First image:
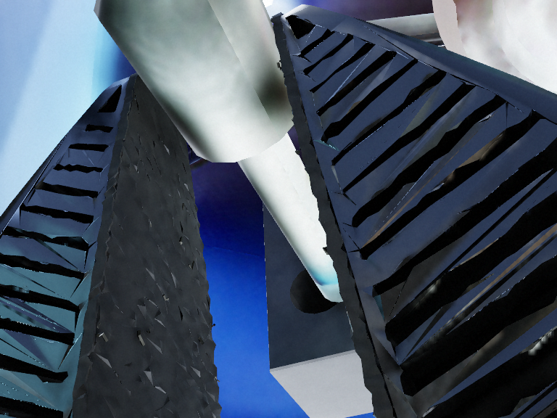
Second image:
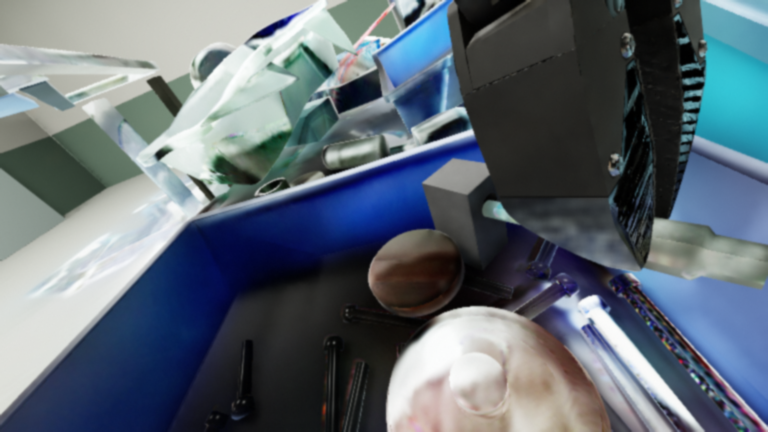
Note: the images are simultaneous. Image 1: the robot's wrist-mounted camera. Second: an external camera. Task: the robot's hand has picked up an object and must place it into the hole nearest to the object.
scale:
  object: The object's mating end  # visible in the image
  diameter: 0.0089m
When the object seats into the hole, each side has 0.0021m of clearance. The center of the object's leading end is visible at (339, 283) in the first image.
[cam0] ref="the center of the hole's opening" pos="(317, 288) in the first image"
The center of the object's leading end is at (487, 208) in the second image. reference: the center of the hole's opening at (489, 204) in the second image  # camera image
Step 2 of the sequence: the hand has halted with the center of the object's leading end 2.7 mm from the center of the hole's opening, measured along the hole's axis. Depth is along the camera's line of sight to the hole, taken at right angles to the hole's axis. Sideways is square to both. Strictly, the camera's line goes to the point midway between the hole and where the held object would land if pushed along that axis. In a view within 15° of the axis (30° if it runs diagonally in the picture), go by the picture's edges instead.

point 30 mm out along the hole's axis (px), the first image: (267, 203)
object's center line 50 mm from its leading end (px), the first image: (250, 126)
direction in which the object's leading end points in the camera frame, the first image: [0.35, 0.57, 0.74]
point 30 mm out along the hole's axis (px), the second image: (547, 220)
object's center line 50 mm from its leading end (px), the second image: (602, 232)
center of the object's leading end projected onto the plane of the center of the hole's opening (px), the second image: (483, 207)
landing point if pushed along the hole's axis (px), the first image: (343, 290)
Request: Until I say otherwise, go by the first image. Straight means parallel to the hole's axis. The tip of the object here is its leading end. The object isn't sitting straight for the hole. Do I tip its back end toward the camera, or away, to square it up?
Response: Away
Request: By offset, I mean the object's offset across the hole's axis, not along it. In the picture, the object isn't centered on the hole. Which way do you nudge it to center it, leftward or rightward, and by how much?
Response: Leftward, 4.8 mm
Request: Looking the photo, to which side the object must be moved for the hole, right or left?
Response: Left
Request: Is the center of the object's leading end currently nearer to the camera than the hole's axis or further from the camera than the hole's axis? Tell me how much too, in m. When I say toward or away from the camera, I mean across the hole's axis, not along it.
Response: nearer, 0.0039 m
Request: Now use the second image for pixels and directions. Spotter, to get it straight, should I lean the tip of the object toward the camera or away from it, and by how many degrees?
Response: Toward the camera, 4°
